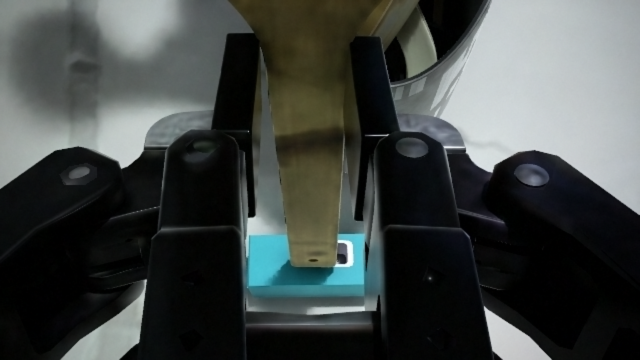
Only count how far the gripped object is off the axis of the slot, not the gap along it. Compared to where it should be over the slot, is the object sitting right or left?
left
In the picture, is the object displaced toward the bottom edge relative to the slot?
Yes
